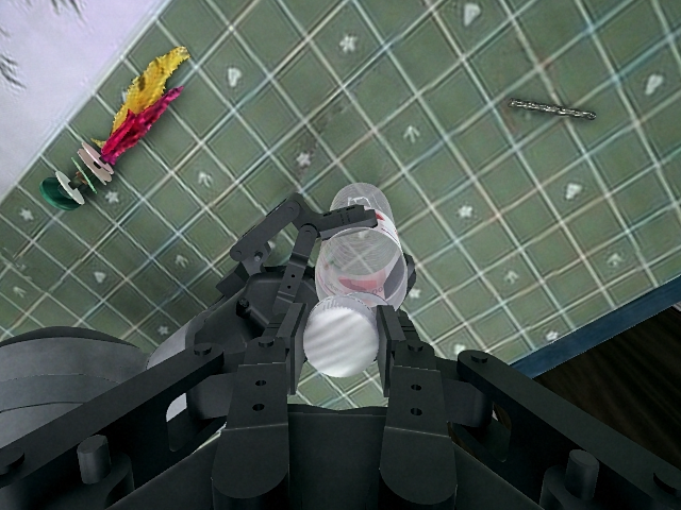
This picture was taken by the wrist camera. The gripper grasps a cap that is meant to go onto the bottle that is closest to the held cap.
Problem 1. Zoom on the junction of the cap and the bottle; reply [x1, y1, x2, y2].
[250, 210, 440, 400]
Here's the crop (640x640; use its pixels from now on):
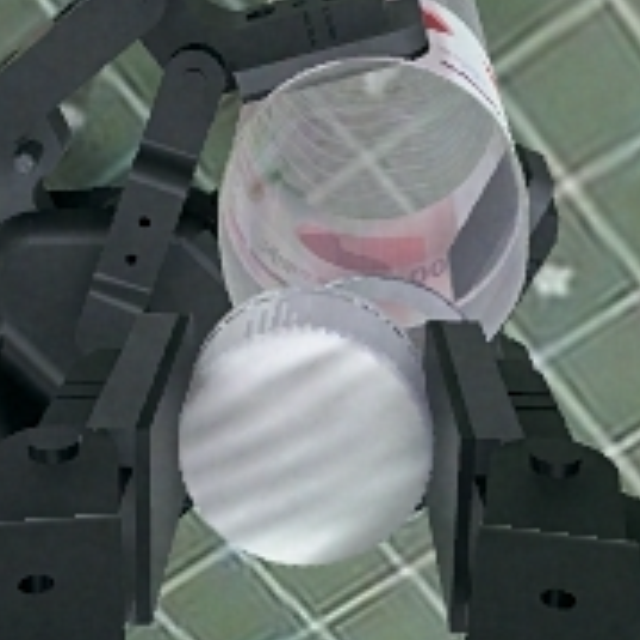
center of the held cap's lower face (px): [308, 397]
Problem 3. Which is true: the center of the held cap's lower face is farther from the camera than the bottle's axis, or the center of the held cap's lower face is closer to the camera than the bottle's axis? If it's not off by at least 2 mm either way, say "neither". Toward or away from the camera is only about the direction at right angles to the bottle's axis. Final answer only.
closer
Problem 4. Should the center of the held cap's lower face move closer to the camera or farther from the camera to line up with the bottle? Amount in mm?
farther, 11 mm
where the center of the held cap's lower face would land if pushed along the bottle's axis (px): [314, 309]
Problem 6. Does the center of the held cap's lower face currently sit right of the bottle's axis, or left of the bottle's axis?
left
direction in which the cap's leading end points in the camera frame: [0.03, -0.20, 0.98]
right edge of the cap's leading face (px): [426, 400]
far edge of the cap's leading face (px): [306, 506]
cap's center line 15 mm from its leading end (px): [305, 448]
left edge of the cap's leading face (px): [190, 394]
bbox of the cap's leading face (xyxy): [190, 284, 426, 506]
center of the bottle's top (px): [374, 373]
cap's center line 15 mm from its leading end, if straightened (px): [303, 470]
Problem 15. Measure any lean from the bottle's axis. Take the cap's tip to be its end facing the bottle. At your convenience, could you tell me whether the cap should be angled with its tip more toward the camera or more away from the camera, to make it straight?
Toward
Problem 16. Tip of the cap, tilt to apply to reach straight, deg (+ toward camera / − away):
12°
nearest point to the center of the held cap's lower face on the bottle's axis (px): [375, 468]
